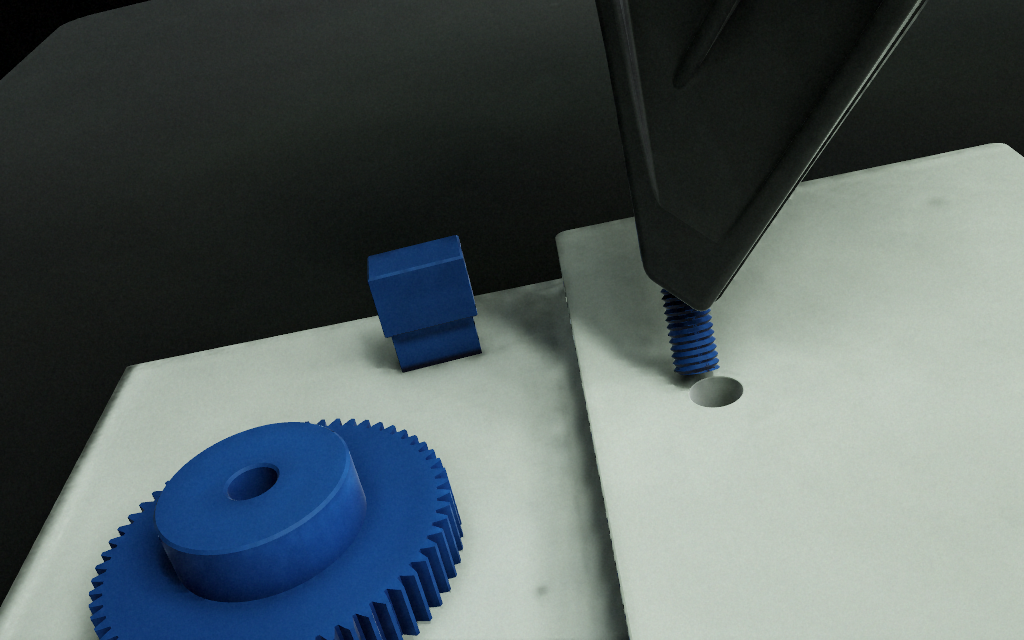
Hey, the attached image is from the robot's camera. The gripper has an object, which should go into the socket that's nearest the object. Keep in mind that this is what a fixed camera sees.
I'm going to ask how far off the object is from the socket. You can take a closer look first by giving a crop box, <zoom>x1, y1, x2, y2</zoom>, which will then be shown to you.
<zoom>630, 280, 790, 440</zoom>
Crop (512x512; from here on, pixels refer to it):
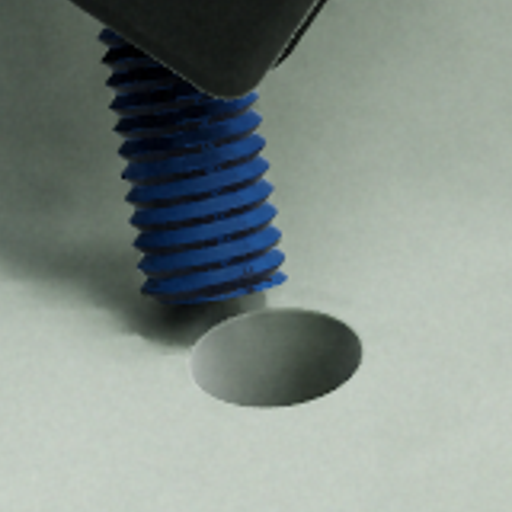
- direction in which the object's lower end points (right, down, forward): [0.18, 0.98, 0.09]
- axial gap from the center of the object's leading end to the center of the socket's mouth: 2.3 mm

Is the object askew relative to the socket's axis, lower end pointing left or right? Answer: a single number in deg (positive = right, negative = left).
2
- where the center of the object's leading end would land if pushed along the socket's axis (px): x=219, y=322
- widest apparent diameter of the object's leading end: 148 px
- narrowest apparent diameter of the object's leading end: 25 px
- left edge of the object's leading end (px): x=140, y=300

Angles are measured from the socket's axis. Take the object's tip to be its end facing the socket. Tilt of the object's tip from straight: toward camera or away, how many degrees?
Toward, 24°

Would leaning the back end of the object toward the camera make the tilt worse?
No

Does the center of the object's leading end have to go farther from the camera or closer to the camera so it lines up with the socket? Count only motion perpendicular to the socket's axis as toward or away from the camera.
closer

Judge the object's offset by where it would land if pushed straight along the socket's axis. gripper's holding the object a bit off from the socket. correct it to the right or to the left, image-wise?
to the right

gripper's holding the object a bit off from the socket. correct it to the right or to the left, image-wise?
to the right
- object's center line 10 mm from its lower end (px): x=185, y=109
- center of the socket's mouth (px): x=274, y=355
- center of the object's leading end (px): x=215, y=288
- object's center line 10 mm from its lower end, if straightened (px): x=193, y=133
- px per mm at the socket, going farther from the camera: 10.8
